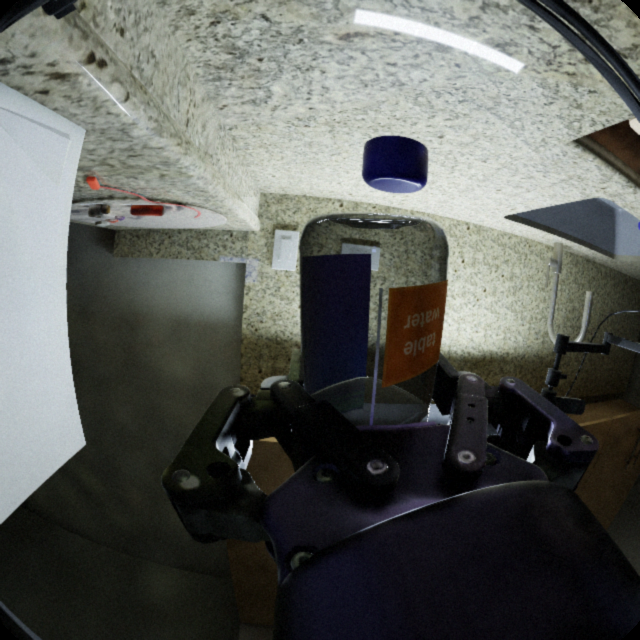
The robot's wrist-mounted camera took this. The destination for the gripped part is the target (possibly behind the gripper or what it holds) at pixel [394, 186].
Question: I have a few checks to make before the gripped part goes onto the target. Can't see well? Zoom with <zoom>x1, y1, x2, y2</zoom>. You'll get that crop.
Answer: <zoom>270, 100, 560, 390</zoom>
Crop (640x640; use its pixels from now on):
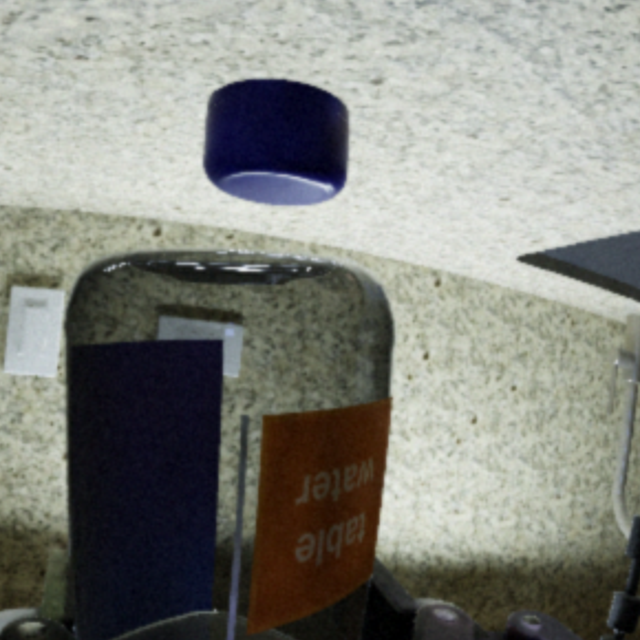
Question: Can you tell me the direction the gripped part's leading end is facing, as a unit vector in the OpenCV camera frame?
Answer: [0.00, -0.96, -0.29]
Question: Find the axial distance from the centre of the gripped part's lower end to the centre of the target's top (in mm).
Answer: 15.2 mm
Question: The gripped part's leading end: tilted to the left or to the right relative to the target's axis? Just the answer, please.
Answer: Left
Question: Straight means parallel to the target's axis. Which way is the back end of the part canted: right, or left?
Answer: It's canted right.
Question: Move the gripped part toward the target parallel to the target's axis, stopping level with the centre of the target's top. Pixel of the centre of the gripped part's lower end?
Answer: (238, 187)
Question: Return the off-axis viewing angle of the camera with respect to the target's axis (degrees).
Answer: 72 deg
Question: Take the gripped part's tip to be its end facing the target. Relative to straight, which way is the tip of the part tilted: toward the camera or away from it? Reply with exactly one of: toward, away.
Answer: toward
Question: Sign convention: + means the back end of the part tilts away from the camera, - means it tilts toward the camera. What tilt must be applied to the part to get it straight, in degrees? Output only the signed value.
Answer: -9
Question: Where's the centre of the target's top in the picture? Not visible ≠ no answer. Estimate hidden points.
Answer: (273, 191)
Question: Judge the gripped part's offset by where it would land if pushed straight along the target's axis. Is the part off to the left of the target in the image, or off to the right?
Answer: It's off to the left.
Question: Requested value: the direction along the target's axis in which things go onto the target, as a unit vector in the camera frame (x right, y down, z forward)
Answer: [0.10, -0.98, -0.16]
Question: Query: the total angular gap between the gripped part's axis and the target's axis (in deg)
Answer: 10 deg
